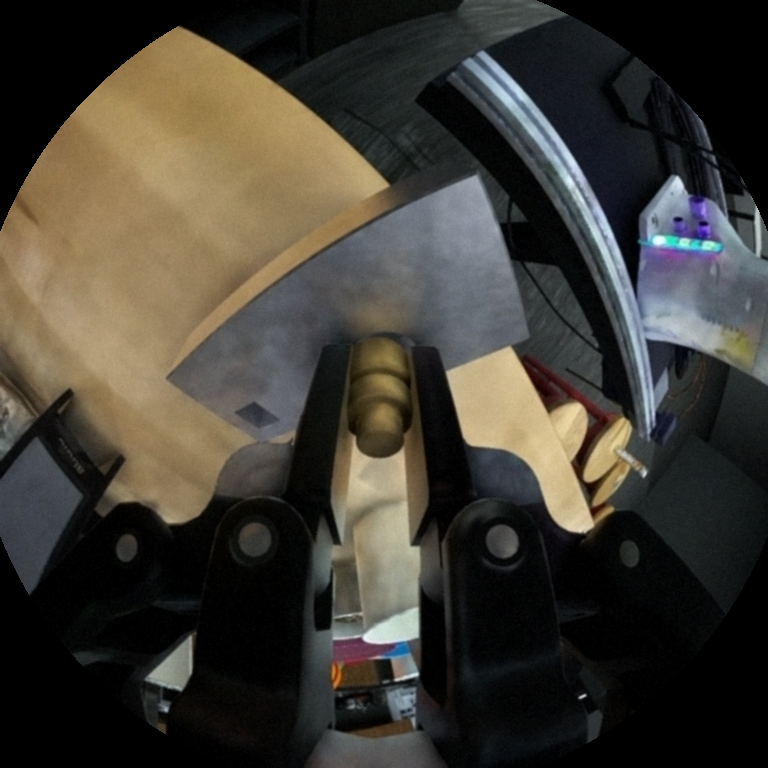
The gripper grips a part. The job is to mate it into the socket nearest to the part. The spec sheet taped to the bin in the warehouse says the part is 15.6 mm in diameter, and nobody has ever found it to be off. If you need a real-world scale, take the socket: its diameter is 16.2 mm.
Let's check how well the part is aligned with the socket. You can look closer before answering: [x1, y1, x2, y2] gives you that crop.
[240, 230, 490, 480]
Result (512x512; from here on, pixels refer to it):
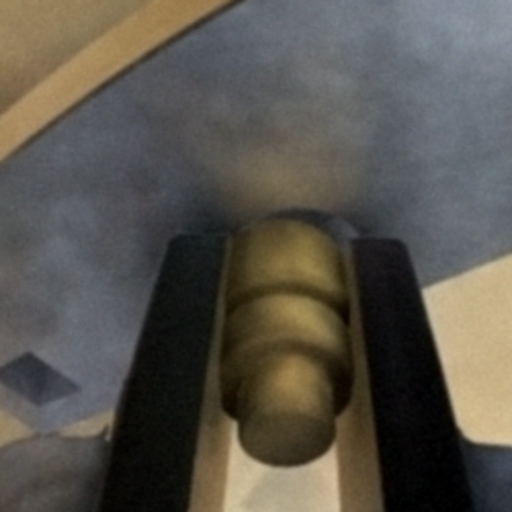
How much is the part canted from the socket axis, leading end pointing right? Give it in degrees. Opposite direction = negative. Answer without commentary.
0
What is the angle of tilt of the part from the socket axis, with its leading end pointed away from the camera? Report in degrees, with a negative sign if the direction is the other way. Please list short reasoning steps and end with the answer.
If it were straight, the part would be seen about 45° from end-on
It's seen about 35° from end-on
Its back end leans 45 - 35 = 10° towards the camera, so its leading end points away from the camera
Answer: 10
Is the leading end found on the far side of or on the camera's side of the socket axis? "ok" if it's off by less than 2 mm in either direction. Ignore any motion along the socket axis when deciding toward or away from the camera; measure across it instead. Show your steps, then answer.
Leading end at (280, 276), socket at (296, 261)
Gap along the axis ≈ 1.9 mm
Pushed straight in, it lands at (280, 265)
Its miss has a component of 2.5 px away from the camera
Scale that way ≈ 6.09 px/mm
Offset = 2.5 / 6.09 = 0.4 mm
Answer: ok
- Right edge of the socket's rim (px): (365, 258)
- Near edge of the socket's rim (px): (294, 207)
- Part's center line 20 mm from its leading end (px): (284, 403)
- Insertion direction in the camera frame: [-0.04, -0.76, 0.65]
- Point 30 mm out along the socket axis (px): (311, 504)
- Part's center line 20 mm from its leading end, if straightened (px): (286, 427)
